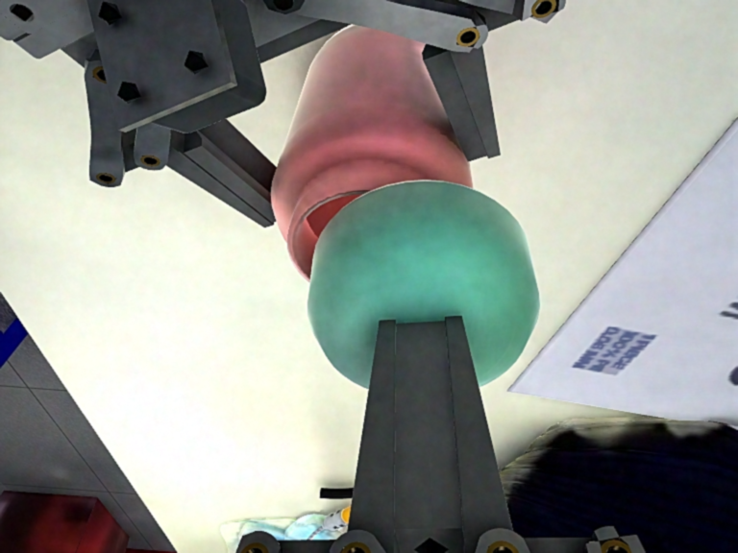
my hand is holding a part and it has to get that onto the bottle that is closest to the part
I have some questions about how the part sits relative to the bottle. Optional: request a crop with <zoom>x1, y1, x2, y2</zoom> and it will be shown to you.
<zoom>180, 80, 600, 500</zoom>
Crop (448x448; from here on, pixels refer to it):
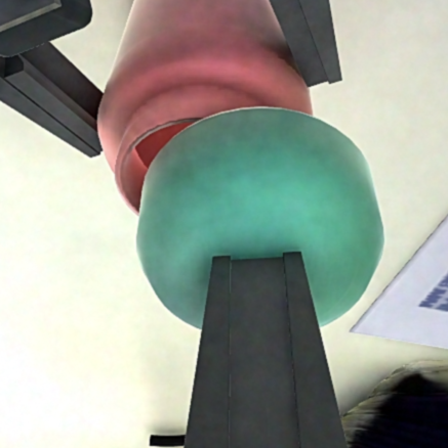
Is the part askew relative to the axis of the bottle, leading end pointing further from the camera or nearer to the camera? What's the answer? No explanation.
Further
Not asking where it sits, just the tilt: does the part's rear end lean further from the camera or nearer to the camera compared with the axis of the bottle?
Nearer
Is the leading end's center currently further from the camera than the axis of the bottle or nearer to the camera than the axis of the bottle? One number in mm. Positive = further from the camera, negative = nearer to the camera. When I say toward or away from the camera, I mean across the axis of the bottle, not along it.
2.1
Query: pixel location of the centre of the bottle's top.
(200, 182)
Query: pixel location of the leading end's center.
(255, 197)
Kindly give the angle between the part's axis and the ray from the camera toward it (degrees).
41
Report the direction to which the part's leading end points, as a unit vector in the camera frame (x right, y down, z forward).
[0.05, -0.67, 0.74]
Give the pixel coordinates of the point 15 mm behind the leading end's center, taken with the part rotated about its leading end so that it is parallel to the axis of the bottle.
(256, 231)
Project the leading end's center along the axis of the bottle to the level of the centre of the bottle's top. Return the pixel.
(255, 189)
